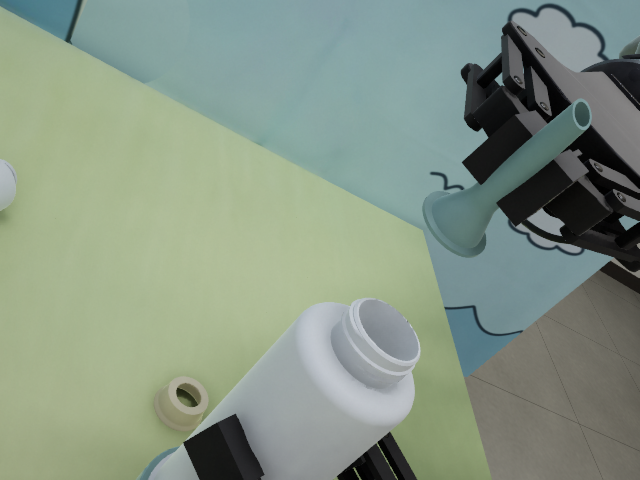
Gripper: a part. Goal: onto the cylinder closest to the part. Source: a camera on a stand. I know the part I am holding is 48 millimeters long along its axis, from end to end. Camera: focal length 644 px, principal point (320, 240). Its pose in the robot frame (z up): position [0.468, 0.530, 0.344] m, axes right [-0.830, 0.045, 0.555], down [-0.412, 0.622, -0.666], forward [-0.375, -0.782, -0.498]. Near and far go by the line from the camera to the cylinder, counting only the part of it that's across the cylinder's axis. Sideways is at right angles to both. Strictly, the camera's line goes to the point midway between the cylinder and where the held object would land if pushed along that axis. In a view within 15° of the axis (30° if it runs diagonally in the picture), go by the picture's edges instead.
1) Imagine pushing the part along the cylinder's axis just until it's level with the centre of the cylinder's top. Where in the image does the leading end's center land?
(389, 291)
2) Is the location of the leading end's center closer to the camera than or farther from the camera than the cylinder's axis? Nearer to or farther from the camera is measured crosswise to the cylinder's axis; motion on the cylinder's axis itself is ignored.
farther
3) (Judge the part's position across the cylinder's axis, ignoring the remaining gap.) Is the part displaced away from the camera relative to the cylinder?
Yes
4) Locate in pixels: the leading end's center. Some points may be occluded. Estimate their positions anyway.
(453, 224)
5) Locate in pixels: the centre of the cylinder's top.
(389, 329)
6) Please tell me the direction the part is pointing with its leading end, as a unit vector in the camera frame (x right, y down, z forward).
[-0.50, 0.53, 0.68]
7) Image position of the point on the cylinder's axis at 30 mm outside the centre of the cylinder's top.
(460, 259)
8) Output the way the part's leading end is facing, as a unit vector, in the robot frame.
[-0.06, -0.22, -0.97]
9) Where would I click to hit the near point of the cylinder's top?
(373, 346)
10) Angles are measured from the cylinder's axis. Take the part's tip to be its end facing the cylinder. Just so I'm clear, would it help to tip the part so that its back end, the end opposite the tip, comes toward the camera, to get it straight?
No
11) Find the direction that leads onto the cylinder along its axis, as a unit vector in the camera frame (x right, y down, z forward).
[-0.56, 0.67, 0.50]
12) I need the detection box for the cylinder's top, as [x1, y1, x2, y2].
[355, 295, 422, 364]
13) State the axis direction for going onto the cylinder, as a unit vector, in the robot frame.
[0.00, 0.00, -1.00]
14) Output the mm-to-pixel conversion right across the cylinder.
3.6
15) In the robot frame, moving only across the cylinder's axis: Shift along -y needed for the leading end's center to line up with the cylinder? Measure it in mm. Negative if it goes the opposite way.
-17.0
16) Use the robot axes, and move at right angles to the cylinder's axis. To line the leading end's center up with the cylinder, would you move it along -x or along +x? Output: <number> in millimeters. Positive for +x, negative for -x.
2.6
